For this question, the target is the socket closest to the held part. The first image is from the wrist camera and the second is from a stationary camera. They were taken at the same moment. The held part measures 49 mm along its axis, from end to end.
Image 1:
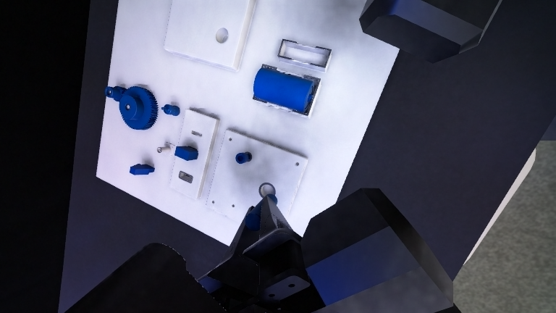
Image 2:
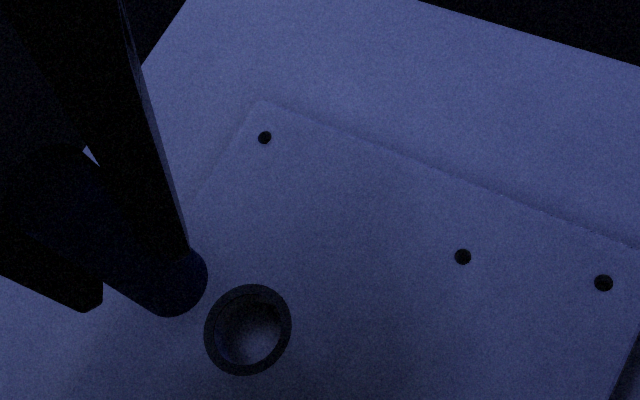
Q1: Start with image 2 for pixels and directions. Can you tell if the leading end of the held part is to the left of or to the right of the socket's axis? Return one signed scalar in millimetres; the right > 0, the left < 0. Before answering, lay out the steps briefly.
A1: Leading end at x=174, y=282, socket at x=246, y=328
Gap along the axis ≈ 19.8 mm
Pushed straight in, it lands at x=210, y=307
Its miss has a component of 38.1 px to the left
Scale that way ≈ 3.92 px/mm
Offset = 38.1 / 3.92 = 9.7 mm
Answer: -9.7

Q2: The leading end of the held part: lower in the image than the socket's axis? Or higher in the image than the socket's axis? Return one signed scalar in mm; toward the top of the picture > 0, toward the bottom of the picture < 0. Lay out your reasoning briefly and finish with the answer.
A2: Leading end at x=174, y=282, socket at x=246, y=328
Gap along the axis ≈ 19.8 mm
Pushed straight in, it lands at x=210, y=307
Its miss has a component of 24.7 px toward the top of the picture
Scale that way ≈ 4.08 px/mm
Offset = 24.7 / 4.08 = 6.1 mm
Answer: +6.1

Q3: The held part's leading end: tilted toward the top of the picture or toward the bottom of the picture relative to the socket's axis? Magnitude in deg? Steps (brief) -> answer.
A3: Leading end at x=174, y=282
30 mm back along its center line: x=105, y=230
If it were straight, that would be at x=103, y=233
The difference has a component of 3.0 px toward the top of the picture
At about 5.06 px/mm, that's 3.0 / 5.06 = 0.6 mm
Its back end leans asin(0.6 / 30) = 1° that way, so its leading end points toward the bottom of the picture
Answer: 1° down
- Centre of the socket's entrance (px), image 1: x=267, y=191
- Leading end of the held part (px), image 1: x=270, y=200
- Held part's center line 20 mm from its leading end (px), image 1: x=264, y=208
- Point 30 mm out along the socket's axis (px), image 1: x=258, y=199
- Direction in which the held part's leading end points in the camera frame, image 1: [0.25, -0.12, 0.96]
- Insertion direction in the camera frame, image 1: [0.25, -0.10, 0.96]
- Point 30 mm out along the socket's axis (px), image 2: x=194, y=291
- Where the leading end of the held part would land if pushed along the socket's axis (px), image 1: x=275, y=194

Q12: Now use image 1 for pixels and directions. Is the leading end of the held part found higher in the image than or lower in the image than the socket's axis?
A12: Lower
